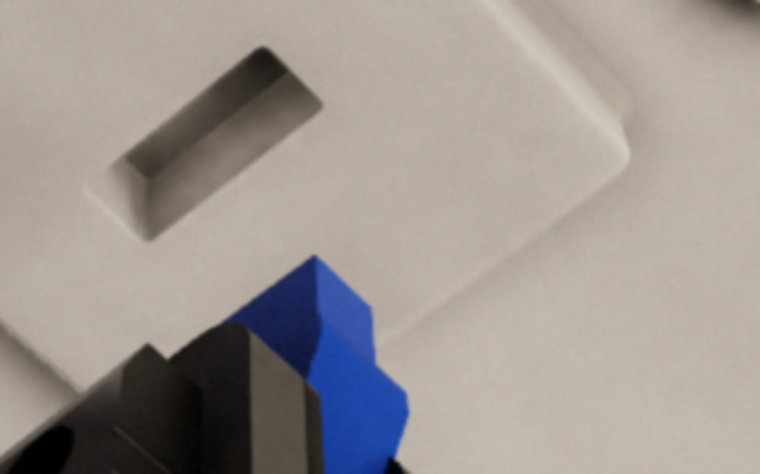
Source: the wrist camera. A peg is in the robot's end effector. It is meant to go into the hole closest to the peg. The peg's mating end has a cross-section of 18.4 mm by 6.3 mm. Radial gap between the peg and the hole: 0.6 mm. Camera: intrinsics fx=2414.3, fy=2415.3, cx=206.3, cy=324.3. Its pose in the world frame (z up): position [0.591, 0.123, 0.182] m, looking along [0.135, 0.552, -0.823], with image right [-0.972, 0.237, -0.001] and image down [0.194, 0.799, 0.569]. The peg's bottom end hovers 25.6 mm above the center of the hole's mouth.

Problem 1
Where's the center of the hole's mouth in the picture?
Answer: (203, 147)

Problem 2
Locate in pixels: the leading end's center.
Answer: (246, 351)

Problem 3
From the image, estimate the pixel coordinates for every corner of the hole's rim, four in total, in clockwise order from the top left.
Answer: (83, 187), (262, 44), (325, 107), (146, 245)

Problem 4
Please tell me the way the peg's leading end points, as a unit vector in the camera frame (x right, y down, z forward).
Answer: [0.01, -0.58, 0.81]

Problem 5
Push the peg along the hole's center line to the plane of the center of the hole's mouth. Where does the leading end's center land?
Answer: (242, 168)

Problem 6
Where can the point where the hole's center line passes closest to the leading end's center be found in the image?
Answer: (202, 328)

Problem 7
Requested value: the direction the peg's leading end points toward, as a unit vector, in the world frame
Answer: [-0.01, -0.01, -1.00]

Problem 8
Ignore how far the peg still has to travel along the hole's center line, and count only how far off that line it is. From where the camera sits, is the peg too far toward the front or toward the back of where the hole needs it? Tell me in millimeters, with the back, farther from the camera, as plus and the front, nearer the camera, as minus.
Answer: +2.0 mm

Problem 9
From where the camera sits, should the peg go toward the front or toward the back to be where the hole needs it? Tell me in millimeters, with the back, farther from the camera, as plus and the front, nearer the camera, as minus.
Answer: -2.0 mm

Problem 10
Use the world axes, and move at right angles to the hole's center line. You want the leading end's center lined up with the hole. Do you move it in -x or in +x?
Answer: +x

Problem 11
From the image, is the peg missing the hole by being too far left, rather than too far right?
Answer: No

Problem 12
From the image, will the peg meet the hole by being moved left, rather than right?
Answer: Yes

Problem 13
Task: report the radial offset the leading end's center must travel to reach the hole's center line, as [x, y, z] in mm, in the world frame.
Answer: [2.6, -2.7, 0.0]

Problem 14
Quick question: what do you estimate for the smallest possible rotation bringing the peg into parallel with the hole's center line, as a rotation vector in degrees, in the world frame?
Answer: [1, -1, 0]

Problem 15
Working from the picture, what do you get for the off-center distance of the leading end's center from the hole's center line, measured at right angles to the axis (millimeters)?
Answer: 3.8 mm
